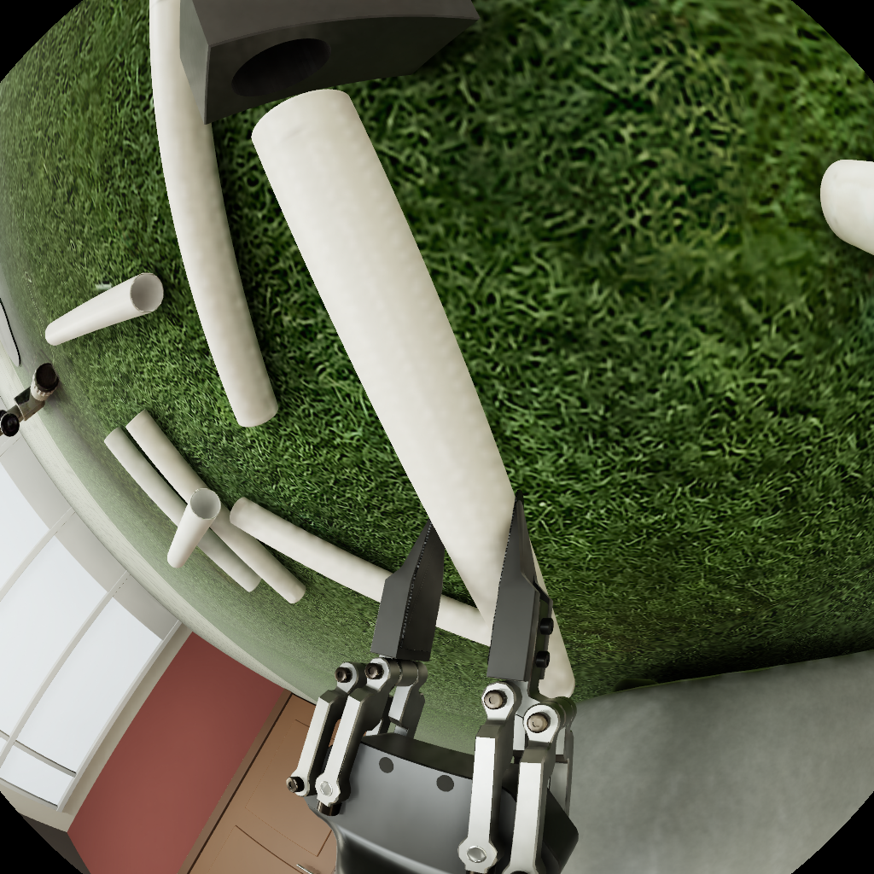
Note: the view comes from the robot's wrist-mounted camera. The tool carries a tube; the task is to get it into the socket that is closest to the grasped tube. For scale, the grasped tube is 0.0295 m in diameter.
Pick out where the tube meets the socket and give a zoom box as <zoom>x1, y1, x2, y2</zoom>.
<zoom>60, 0, 590, 530</zoom>
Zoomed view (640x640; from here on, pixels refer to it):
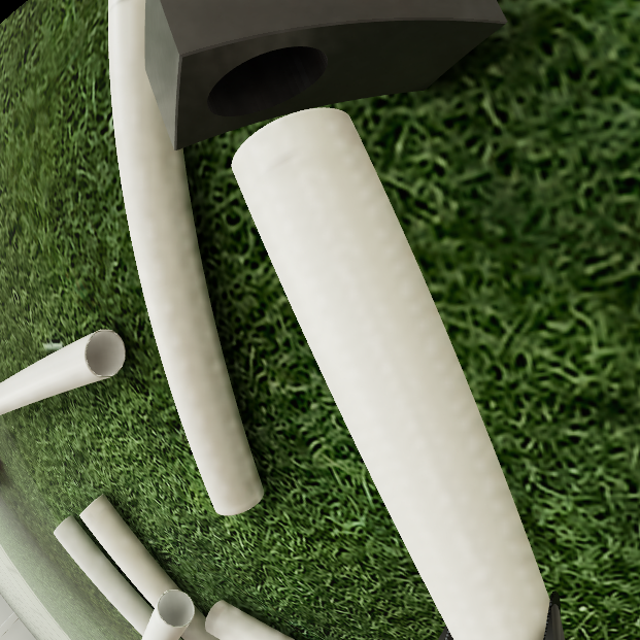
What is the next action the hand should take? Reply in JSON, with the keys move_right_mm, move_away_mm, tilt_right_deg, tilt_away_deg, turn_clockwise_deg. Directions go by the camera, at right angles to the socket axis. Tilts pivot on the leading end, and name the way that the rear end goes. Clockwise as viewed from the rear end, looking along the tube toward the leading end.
{"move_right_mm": 0.4, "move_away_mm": 0.5, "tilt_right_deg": -1, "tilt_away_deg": 6, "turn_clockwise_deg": 0}
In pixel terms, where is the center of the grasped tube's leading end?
(291, 143)
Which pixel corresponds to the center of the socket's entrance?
(267, 82)
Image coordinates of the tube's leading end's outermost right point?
(351, 120)
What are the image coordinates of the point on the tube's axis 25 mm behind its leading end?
(329, 227)
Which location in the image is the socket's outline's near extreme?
(256, 56)
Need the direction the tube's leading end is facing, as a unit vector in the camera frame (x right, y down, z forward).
[-0.37, -0.84, -0.40]
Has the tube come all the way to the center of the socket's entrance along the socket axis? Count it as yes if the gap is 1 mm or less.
no
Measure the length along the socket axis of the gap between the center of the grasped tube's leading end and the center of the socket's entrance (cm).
2.0
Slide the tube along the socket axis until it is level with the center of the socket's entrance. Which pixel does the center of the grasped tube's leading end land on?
(265, 82)
